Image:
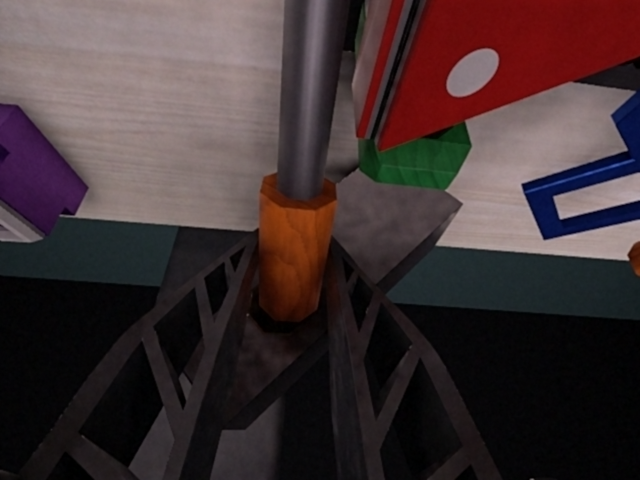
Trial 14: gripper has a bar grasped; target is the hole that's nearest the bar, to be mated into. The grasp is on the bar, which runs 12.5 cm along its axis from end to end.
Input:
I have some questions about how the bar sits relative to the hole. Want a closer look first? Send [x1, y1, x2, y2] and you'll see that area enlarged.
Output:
[180, 110, 430, 360]
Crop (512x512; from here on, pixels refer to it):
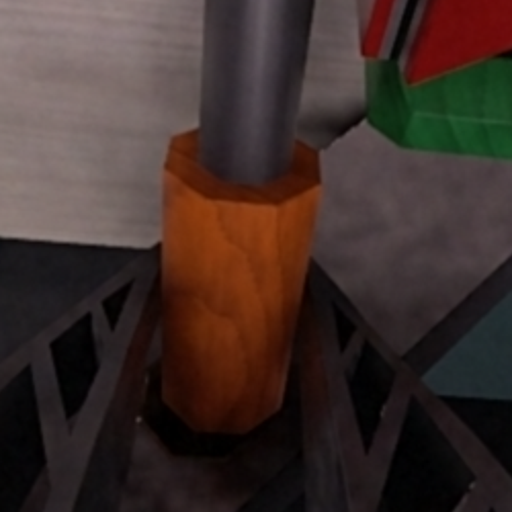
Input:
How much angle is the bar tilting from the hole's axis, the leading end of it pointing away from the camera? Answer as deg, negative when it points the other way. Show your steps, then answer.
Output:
Leading end at [223, 385]
50 mm back along its center line: [253, 62]
If it were straight, that would be at [191, 174]
The difference has a component of 124.6 px further from the camera
At about 8.31 px/mm, that's 124.6 / 8.31 = 15.0 mm
Its tail end leans asin(15.0 / 50) = 17° that way, so its leading end points nearer to the camera
Final answer: -17
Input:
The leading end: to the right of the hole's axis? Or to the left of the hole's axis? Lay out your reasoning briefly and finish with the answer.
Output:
Leading end at [223, 385], hole at [204, 397]
Gap along the axis ≈ 4.0 mm
Pushed straight in, it lands at [224, 395]
Its miss has a component of 19.8 px to the right
Scale that way ≈ 6.64 px/mm
Offset = 19.8 / 6.64 = 3.0 mm
Final answer: Right
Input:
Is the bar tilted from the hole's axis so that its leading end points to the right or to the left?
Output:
Left
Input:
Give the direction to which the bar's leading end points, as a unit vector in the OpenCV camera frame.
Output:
[-0.12, 0.76, 0.64]
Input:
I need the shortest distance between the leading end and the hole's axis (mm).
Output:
3.0 mm
